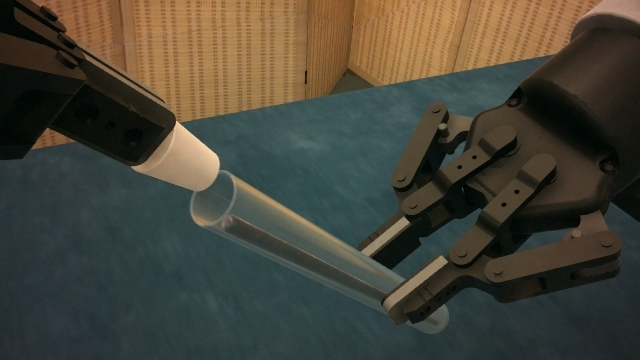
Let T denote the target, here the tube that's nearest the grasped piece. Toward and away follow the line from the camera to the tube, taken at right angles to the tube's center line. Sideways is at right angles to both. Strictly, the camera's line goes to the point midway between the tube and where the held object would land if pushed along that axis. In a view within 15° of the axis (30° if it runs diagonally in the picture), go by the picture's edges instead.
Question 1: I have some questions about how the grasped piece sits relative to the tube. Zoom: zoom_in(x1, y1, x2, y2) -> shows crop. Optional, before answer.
zoom_in(150, 100, 300, 250)
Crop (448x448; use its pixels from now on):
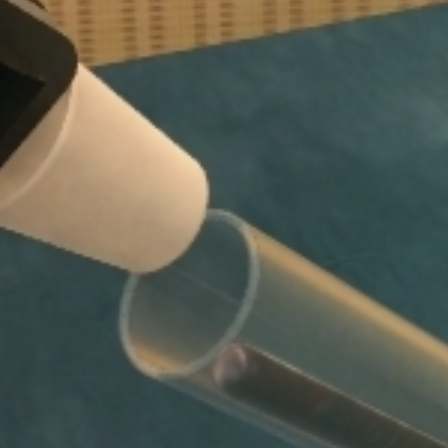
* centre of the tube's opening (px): (185,291)
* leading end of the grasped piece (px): (162,215)
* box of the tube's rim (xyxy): [124, 218, 248, 367]
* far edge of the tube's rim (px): (139,265)
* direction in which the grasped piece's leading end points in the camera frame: [0.53, 0.37, 0.76]
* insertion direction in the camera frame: [0.53, 0.39, 0.76]
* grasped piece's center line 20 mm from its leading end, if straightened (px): (40,143)
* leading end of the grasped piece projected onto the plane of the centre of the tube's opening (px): (171,221)
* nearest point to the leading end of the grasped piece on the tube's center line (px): (175,286)
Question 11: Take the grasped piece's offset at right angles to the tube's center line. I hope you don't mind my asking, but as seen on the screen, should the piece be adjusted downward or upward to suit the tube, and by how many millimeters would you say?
Downward, 6.4 mm
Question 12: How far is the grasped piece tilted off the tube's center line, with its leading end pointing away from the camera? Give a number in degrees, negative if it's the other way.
0
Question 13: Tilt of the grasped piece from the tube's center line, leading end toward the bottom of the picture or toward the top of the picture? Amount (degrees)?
up, 1°
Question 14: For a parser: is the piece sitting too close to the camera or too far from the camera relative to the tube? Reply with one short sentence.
It is too far from the camera.
